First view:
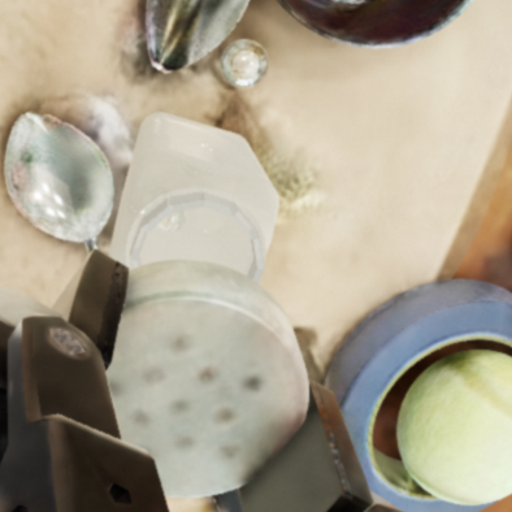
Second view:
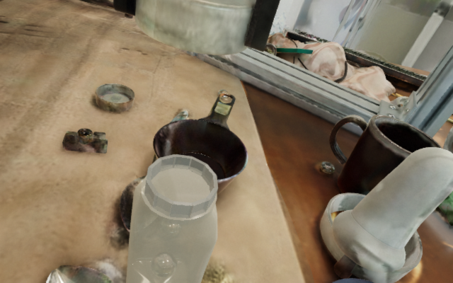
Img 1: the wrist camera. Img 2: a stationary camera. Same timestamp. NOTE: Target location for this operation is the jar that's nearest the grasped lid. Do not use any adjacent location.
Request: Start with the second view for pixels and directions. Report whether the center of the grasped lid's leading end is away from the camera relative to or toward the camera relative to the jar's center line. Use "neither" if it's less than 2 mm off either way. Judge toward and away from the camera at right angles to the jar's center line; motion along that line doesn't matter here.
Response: away
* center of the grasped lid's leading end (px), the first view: [183, 360]
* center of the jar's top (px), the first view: [197, 264]
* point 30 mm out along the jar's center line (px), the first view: [203, 309]
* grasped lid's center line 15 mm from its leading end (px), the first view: [183, 401]
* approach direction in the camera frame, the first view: [0.01, -0.16, 0.99]
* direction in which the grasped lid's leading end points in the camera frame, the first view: [0.03, -0.17, 0.98]
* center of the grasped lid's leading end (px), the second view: [194, 32]
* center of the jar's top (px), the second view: [183, 177]
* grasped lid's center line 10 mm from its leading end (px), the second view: [199, 3]
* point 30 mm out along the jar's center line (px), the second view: [194, 128]
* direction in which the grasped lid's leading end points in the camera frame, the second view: [-0.23, 0.77, 0.59]
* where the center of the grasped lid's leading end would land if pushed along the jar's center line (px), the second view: [167, 170]
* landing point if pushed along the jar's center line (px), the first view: [175, 241]

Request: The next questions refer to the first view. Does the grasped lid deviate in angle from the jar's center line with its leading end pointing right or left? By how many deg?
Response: right, 1°
